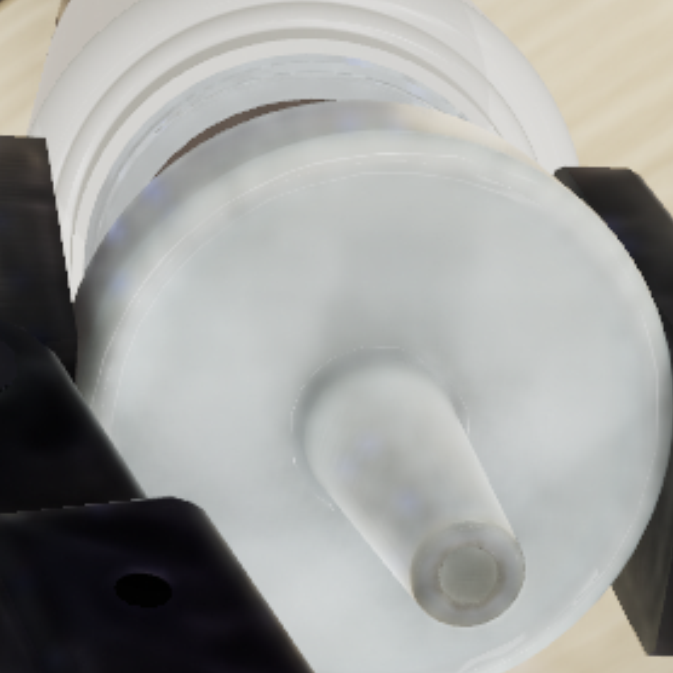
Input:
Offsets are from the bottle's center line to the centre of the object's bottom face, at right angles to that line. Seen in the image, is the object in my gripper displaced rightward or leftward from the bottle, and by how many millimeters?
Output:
Rightward, 1 mm
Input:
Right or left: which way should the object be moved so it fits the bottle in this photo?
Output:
left
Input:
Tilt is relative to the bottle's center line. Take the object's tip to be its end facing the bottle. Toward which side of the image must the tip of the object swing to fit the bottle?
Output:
Right
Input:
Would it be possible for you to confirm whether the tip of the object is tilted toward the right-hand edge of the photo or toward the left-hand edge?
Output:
It is tilted toward the left-hand edge.
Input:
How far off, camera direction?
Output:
1 mm too far from the camera.
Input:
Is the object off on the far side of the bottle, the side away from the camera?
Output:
Yes
